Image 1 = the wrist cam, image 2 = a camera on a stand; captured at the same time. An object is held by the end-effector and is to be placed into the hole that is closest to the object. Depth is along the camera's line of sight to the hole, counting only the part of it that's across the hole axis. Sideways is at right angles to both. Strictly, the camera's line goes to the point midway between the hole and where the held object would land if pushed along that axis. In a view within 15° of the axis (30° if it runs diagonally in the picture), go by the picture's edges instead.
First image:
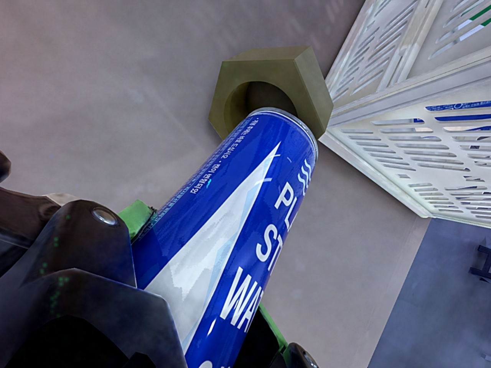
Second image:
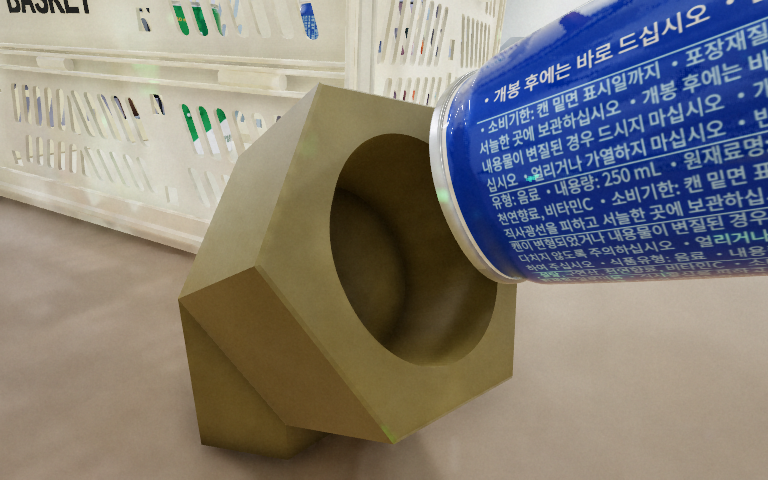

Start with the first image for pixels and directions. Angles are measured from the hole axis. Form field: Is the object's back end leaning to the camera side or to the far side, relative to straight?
The back end leans 7° to the far side.

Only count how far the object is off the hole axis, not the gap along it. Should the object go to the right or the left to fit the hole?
It should go to the left.
